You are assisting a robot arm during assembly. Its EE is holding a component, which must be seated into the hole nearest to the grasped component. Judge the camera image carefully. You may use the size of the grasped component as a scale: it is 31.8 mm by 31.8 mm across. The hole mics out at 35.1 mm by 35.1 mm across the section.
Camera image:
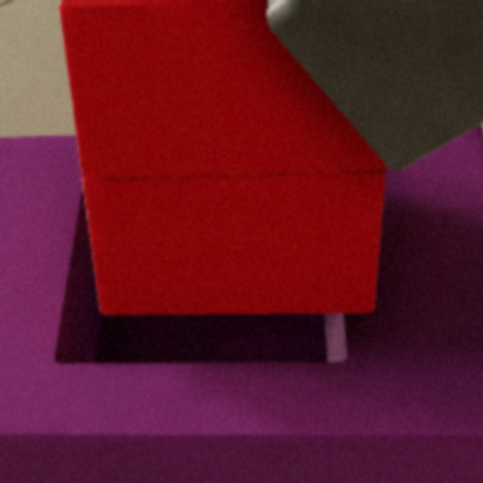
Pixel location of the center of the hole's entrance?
(202, 262)
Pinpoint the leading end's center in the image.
(236, 233)
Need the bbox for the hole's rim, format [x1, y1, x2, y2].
[53, 174, 347, 363]
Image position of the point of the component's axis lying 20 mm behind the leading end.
(233, 92)
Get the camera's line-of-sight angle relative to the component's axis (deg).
54
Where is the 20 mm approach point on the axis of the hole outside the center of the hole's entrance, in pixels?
(194, 137)
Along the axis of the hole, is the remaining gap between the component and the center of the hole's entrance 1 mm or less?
no
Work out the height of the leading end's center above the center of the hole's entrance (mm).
4.8
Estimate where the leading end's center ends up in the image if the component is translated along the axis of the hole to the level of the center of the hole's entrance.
(237, 261)
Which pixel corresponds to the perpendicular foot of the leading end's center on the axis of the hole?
(200, 235)
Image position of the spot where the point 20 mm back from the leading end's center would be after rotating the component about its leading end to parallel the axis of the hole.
(233, 100)
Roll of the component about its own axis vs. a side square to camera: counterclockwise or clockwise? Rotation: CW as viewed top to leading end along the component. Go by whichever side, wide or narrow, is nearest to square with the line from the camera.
clockwise
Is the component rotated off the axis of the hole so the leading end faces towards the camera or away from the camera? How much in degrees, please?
5° towards
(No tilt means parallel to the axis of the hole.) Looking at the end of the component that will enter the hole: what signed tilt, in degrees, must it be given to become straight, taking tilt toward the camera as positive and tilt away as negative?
-5°
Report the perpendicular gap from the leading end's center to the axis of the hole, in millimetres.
4.6
